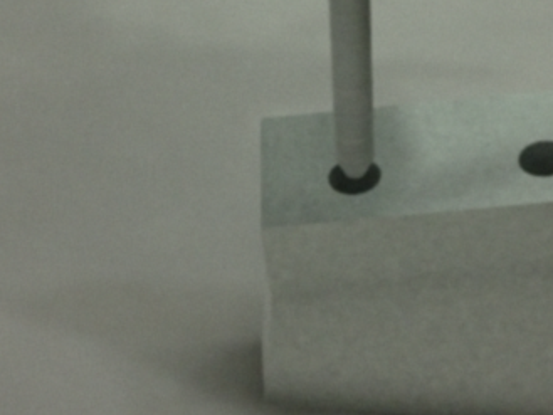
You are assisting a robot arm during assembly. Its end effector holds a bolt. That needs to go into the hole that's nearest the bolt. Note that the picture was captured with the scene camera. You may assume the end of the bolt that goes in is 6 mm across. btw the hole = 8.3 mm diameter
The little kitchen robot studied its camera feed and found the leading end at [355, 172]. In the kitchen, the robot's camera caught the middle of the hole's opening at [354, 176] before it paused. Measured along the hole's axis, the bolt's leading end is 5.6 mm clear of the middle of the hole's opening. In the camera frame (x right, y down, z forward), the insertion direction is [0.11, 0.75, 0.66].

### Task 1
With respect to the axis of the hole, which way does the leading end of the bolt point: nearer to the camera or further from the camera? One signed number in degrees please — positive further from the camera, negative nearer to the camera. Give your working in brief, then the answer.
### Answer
Leading end at [355, 172]
30 mm back along its center line: [350, 36]
If it were straight, that would be at [333, 21]
The difference has a component of 16.3 px nearer to the camera
At about 4.4 px/mm, that's 16.3 / 4.4 = 3.7 mm
Its back end leans asin(3.7 / 30) = 7° that way, so its leading end points further from the camera
So: 7
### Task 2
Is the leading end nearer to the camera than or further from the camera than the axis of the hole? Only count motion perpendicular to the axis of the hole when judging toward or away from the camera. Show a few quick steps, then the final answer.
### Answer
Leading end at [355, 172], hole at [354, 176]
Gap along the axis ≈ 5.6 mm
Pushed straight in, it lands at [359, 199]
Its miss has a component of 23.0 px nearer to the camera
Scale that way ≈ 4.41 px/mm
Offset = 23.0 / 4.41 = 5.2 mm
So: nearer
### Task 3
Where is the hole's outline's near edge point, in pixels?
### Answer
[357, 194]
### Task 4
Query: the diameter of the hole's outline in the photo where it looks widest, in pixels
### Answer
54 px
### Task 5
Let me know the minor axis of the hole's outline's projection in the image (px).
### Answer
36 px
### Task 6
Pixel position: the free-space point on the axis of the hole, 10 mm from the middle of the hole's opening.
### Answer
[347, 128]
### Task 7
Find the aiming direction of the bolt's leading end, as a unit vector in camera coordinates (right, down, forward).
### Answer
[0.02, 0.67, 0.74]
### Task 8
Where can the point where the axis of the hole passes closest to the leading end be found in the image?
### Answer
[350, 149]
